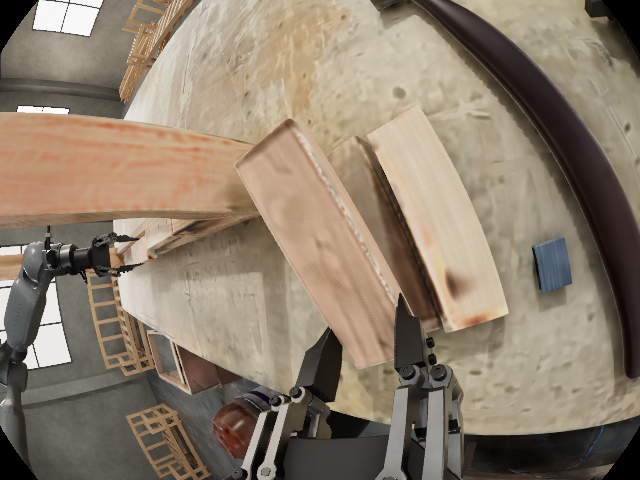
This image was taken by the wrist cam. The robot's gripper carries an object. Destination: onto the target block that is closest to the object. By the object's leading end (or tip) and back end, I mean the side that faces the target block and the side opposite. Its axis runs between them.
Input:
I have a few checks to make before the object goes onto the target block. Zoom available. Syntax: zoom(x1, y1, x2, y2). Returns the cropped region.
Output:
zoom(180, 110, 550, 480)
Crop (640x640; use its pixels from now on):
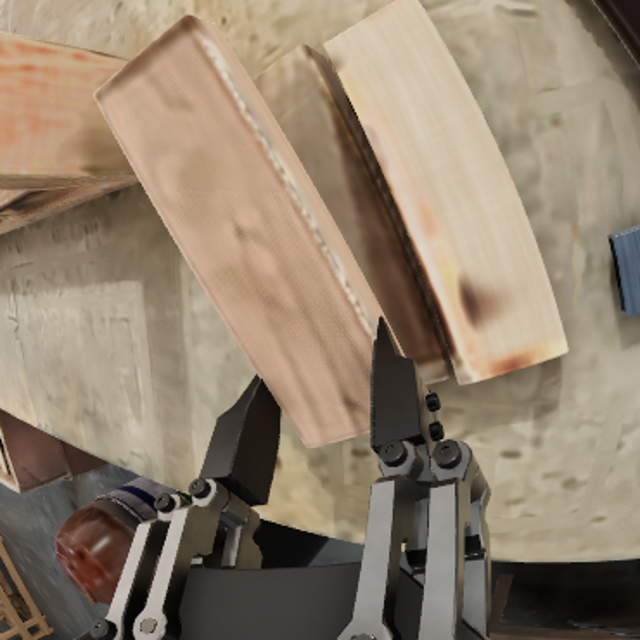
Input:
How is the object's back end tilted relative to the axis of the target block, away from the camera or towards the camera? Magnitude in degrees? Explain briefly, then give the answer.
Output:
Leading end at (273, 237)
20 mm back along its center line: (256, 254)
If it were straight, that would be at (241, 242)
The difference has a component of 10.9 px towards the camera
At about 2.5 px/mm, that's 10.9 / 2.5 = 4.4 mm
Its back end leans asin(4.4 / 20) = 13° that way, so its leading end points away from the camera
Answer: 13° towards
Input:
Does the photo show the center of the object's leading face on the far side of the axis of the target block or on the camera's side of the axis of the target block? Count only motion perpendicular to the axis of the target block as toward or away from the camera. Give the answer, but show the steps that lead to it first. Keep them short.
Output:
Leading end at (273, 237), target block at (329, 223)
Gap along the axis ≈ 34.7 mm
Pushed straight on, it lands at (315, 231)
Its miss has a component of 14.6 px away from the camera
Scale that way ≈ 2.09 px/mm
Offset = 14.6 / 2.09 = 7.0 mm
Answer: far side
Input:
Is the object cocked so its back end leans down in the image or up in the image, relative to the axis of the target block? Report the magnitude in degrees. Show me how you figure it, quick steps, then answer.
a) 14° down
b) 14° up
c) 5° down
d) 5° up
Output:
Leading end at (273, 237)
20 mm back along its center line: (256, 254)
If it were straight, that would be at (241, 242)
The difference has a component of 14.6 px down in the image
At about 3.05 px/mm, that's 14.6 / 3.05 = 4.8 mm
Its back end leans asin(4.8 / 20) = 14° that way, so its leading end points up in the image
Answer: a
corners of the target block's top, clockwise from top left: (222, 99), (303, 40), (451, 379), (344, 407)
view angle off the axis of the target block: 24°
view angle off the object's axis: 24°
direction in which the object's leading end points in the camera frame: [0.34, -0.26, 0.90]
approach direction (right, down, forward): [0.58, -0.05, 0.81]
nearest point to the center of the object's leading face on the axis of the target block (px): (289, 228)
